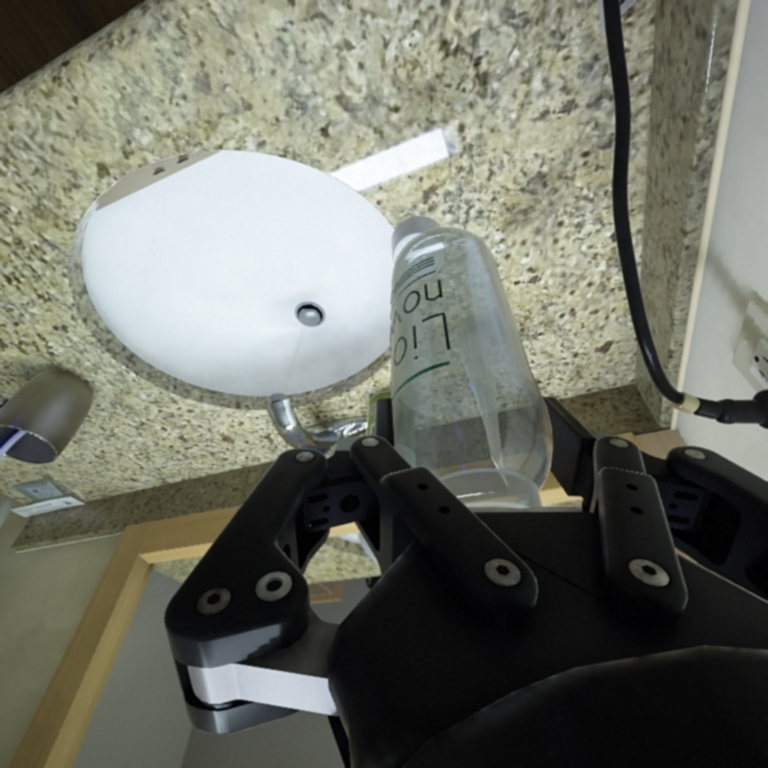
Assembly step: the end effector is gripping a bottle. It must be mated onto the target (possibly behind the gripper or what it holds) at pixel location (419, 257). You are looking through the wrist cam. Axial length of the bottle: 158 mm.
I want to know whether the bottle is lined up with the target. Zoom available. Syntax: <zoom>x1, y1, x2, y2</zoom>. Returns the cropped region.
<zoom>260, 100, 610, 450</zoom>
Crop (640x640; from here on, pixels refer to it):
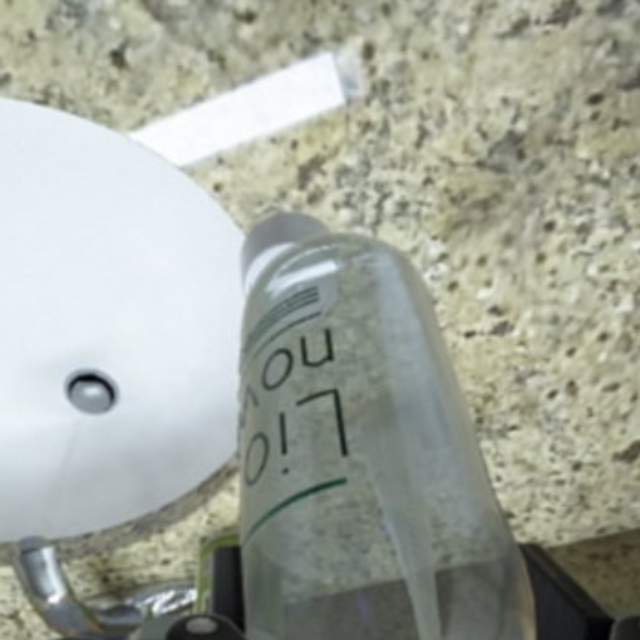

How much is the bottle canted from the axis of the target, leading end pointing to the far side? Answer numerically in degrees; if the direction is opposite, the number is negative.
-4

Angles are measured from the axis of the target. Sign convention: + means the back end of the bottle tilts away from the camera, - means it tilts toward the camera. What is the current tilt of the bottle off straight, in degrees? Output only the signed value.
+4

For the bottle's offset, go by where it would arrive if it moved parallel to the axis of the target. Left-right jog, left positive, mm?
12.7 mm

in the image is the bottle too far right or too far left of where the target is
too far right

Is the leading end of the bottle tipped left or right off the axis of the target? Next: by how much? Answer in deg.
1° left

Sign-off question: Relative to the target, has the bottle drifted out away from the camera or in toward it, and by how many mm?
In toward the camera, 9.7 mm
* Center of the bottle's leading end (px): x=333, y=314
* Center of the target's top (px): x=291, y=287
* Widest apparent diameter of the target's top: 96 px
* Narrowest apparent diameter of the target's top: 86 px
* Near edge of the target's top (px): x=285, y=242
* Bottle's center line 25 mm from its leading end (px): x=341, y=366
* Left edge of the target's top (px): x=243, y=294
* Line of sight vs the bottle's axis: 35°
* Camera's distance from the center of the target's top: 27.5 cm
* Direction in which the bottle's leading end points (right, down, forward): [0.00, -0.76, 0.65]
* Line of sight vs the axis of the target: 28°
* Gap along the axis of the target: 37.5 mm
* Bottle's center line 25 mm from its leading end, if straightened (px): x=340, y=361
